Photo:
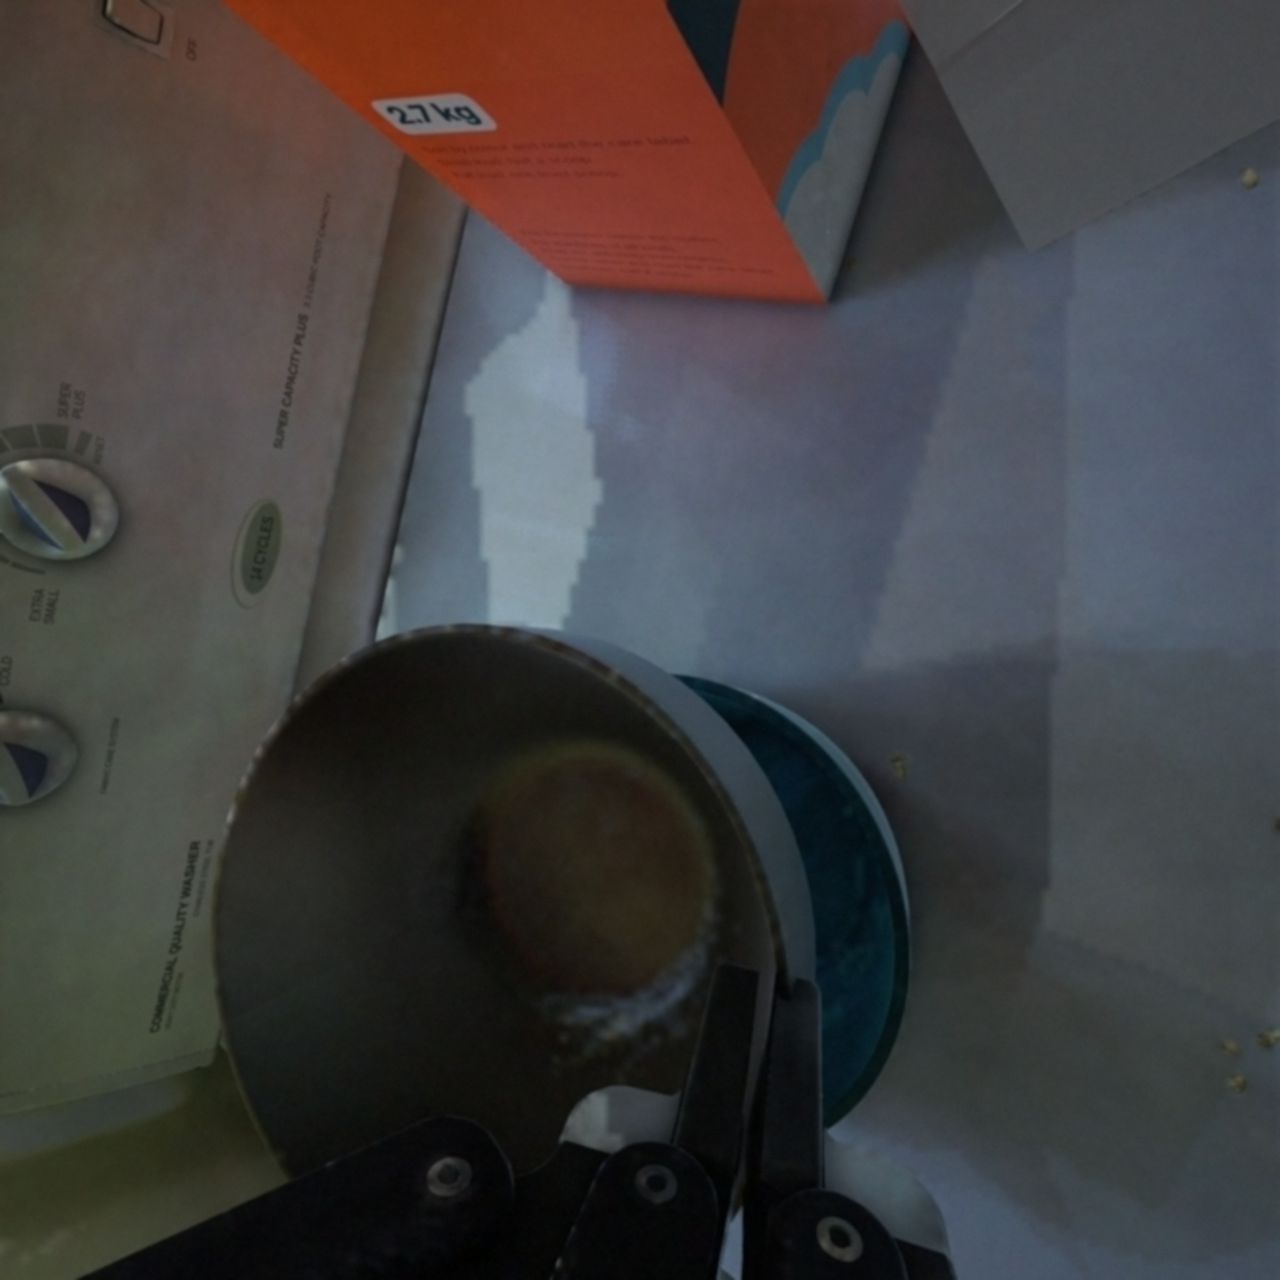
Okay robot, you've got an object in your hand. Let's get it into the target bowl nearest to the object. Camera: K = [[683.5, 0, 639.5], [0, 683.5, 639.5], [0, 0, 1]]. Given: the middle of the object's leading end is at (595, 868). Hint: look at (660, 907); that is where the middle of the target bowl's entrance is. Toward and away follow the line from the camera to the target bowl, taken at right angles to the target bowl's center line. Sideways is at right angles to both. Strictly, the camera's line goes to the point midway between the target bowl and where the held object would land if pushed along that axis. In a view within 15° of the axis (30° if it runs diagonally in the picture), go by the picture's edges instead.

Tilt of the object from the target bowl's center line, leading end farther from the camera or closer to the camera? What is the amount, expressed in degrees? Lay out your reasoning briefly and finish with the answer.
Leading end at (595, 868)
50 mm back along its center line: (484, 936)
If it were straight, that would be at (453, 939)
The difference has a component of 27.7 px closer to the camera
At about 3.95 px/mm, that's 27.7 / 3.95 = 7.0 mm
Its rear end leans asin(7.0 / 50) = 8° that way, so its leading end points farther from the camera
So: 8 degrees farther
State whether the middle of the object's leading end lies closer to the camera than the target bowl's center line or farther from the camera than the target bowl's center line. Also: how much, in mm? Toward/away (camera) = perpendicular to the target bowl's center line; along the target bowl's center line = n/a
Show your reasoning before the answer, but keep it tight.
Leading end at (595, 868), target bowl at (660, 907)
Gap along the axis ≈ 6.4 mm
Pushed straight in, it lands at (608, 861)
Its miss has a component of 25.5 px farther from the camera
Scale that way ≈ 3.27 px/mm
Offset = 25.5 / 3.27 = 7.8 mm
So: 7.8 mm farther
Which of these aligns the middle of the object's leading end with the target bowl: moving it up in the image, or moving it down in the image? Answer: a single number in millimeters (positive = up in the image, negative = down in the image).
-16.3
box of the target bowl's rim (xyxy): [491, 686, 893, 1144]
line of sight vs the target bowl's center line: 33 degrees
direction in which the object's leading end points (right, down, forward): [0.35, 0.06, 0.93]
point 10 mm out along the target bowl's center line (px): (641, 920)
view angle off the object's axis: 28 degrees
